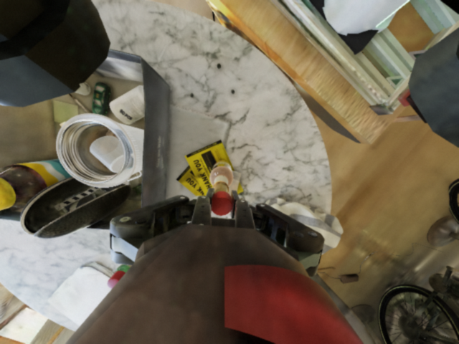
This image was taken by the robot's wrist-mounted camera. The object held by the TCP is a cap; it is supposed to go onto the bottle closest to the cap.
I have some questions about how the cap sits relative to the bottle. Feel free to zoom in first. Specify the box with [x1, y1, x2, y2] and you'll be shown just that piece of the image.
[170, 140, 270, 240]
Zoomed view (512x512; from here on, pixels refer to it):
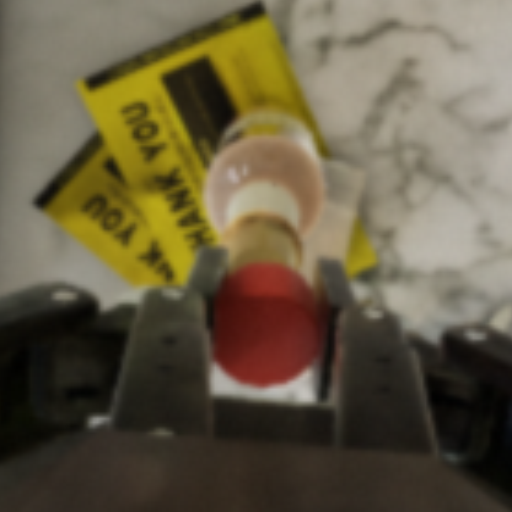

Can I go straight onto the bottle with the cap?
Not yet. Tilt the cap's rear end 7.6° toward the viewer, pivoting on its leading end. Shift the cap 1.9 mm to the left and 7.1 mm away from the viewer. Then push it straight on.

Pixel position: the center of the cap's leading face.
[265, 306]

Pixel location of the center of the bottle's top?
[259, 276]

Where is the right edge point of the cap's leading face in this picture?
[316, 307]

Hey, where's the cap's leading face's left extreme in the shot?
[214, 304]

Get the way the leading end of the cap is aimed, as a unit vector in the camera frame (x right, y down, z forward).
[-0.03, -0.35, 0.93]

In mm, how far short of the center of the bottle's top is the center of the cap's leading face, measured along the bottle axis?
Unclear at this size: probably 20 to 41 mm. A closer look would settle it.

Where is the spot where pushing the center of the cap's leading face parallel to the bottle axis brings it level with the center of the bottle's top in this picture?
[267, 253]
